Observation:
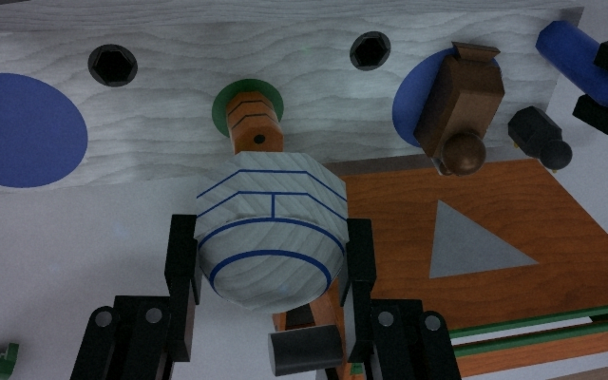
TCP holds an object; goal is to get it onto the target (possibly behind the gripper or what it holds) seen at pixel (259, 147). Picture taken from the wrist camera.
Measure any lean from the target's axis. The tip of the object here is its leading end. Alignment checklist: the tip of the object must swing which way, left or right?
left

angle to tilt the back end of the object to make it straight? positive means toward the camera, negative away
+9.9°

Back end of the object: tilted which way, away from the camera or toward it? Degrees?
Away from the camera, 9.9°

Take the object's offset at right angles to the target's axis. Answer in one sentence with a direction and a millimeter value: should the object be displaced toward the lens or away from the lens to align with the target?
It should be displaced 0.8 mm away from the lens.
